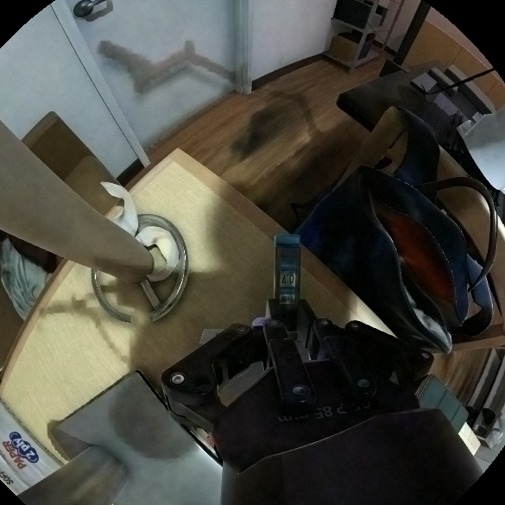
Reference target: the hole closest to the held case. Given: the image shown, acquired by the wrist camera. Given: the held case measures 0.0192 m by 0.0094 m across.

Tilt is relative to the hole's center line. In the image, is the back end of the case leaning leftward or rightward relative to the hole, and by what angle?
Leftward, 2°

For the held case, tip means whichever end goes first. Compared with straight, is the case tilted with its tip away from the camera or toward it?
It's tilted with its tip toward the camera.
